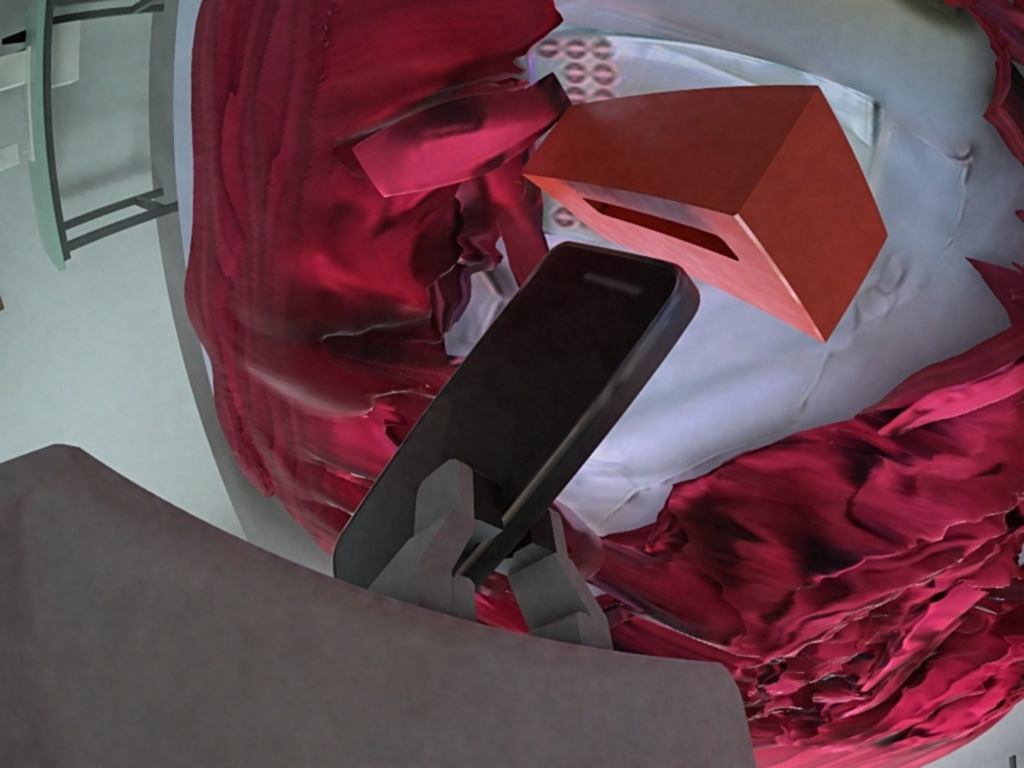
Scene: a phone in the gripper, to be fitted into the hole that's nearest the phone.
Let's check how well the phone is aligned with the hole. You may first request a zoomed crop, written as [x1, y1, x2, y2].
[300, 120, 860, 680]
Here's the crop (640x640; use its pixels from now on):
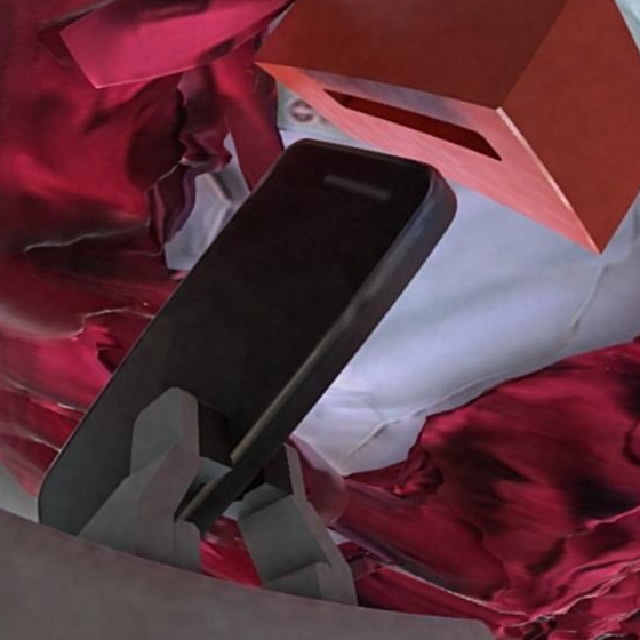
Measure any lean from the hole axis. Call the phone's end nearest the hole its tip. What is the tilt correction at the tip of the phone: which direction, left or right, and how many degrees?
Left, 2°
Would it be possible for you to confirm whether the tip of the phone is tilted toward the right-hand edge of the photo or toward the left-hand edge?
It is tilted toward the right-hand edge.
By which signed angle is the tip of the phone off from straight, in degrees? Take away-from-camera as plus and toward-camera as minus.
+9°
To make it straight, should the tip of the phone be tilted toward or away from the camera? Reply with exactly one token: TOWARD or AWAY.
TOWARD
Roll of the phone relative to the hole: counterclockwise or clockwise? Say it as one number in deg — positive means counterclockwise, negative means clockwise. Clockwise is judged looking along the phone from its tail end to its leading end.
+1
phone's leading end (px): (367, 155)
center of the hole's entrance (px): (395, 115)
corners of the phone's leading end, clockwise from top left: (301, 134), (438, 161), (459, 188), (320, 153)
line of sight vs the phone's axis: 73°
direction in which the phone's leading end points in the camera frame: [0.60, -0.79, -0.07]
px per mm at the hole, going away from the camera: 0.8
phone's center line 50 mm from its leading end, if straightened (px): (266, 297)
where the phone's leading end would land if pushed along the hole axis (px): (395, 115)
